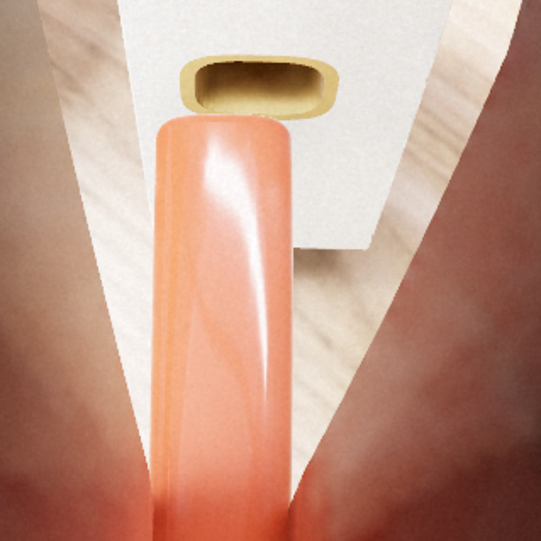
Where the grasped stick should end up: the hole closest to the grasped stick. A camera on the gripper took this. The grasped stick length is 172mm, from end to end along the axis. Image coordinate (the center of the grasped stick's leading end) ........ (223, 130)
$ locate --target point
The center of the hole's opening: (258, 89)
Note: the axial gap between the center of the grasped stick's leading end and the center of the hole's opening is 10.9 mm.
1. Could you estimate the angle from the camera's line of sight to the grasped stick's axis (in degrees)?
51°

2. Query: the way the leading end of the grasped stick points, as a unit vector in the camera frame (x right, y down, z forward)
[0.03, -0.87, 0.49]

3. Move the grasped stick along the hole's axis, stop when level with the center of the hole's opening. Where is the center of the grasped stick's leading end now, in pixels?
(225, 74)

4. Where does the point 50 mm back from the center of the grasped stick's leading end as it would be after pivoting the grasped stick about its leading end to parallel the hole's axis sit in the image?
(213, 460)

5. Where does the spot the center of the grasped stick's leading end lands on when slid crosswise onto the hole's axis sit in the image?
(259, 144)

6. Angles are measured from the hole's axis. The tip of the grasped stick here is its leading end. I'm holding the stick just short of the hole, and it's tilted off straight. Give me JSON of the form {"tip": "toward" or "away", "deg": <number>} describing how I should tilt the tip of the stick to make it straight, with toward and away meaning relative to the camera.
{"tip": "toward", "deg": 5}

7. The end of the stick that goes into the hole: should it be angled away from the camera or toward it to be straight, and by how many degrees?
Toward the camera, 5°

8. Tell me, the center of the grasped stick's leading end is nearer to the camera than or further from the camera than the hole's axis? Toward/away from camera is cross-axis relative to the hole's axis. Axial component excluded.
nearer

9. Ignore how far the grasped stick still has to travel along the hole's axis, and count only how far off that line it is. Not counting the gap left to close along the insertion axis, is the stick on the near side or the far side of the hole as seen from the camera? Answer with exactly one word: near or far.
near

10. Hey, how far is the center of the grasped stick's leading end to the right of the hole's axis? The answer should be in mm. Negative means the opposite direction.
-5

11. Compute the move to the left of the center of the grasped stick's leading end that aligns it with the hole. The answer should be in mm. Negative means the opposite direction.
-5

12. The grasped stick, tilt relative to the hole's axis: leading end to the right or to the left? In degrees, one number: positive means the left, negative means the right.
1
